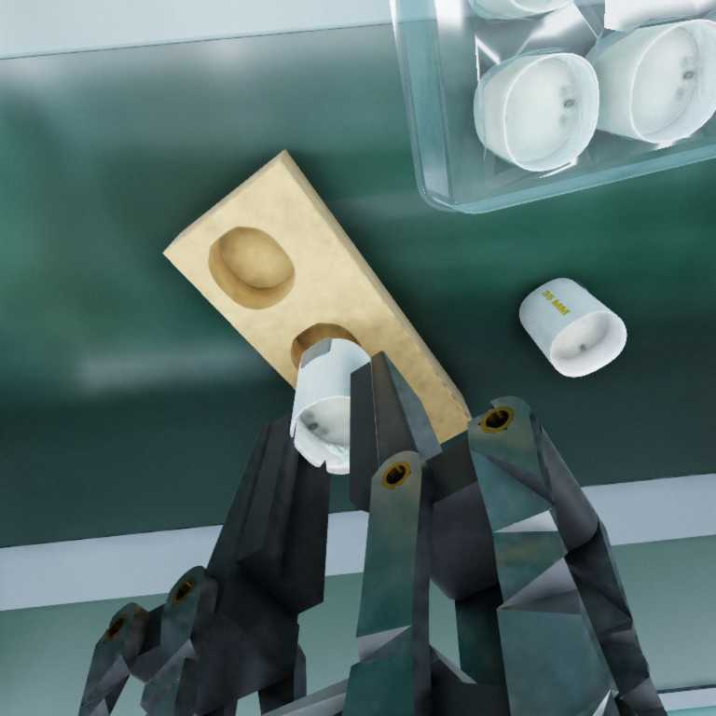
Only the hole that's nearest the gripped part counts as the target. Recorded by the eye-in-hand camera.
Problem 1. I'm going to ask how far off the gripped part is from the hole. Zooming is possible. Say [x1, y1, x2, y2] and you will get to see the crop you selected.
[250, 210, 470, 430]
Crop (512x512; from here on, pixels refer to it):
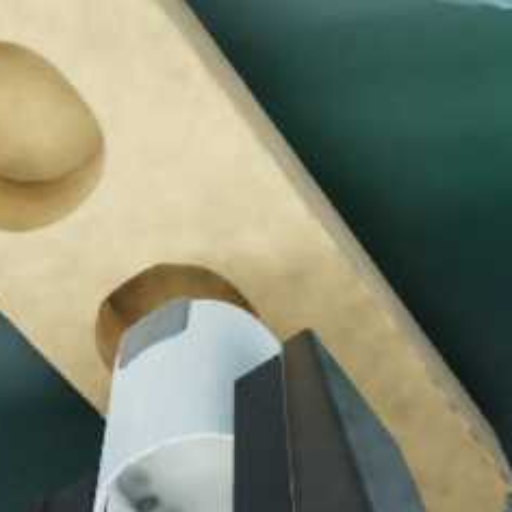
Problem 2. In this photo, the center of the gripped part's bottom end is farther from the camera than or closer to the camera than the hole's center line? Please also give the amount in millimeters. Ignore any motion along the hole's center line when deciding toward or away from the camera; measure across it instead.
6.8 mm closer
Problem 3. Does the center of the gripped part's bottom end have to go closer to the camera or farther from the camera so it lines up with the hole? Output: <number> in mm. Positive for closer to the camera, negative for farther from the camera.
-6.8
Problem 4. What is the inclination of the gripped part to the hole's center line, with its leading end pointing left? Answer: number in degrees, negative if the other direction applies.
-1
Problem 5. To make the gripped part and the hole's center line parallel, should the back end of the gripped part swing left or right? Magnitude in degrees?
1° right
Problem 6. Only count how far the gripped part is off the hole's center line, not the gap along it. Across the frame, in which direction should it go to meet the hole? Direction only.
left
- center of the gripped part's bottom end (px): [206, 377]
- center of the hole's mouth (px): [182, 342]
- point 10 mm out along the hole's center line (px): [182, 373]
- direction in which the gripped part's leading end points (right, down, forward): [-0.05, -0.52, 0.86]
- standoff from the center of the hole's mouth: 22.0 mm
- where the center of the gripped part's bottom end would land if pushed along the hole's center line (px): [203, 307]
